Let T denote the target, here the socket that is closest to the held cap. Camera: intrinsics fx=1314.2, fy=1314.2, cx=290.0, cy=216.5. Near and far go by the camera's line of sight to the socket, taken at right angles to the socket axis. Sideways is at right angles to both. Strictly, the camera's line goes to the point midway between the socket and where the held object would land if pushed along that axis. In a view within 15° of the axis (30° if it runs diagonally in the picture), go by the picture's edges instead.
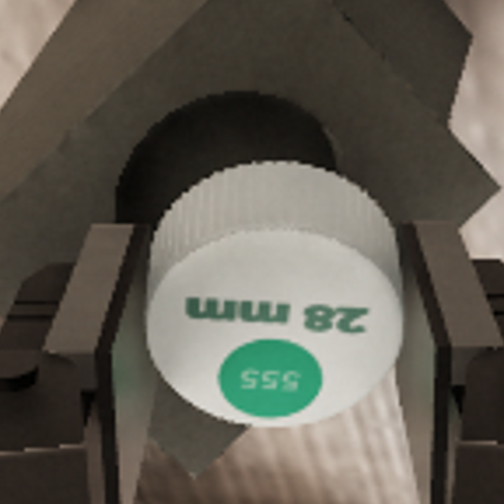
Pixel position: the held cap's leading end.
[274, 266]
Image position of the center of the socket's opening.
[236, 210]
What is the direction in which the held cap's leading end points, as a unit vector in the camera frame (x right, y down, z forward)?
[-0.02, -0.56, 0.83]
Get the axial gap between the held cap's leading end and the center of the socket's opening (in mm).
15.2 mm
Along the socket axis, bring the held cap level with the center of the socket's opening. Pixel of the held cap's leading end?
[249, 225]
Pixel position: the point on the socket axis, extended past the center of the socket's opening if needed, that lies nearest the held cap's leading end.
[260, 250]
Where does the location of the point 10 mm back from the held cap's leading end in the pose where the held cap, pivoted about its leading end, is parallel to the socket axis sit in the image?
[293, 297]
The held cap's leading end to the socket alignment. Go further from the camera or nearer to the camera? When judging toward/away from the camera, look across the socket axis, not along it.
Nearer
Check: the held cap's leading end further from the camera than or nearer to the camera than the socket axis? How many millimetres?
Further, 2.9 mm
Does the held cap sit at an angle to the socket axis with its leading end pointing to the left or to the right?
Right
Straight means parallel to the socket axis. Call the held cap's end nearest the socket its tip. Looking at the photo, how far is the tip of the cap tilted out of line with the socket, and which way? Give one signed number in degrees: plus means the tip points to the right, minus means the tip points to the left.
17.6°
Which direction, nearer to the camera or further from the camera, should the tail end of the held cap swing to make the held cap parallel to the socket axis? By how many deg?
Nearer, 6.8 degrees
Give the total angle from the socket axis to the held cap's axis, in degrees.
18.8 degrees
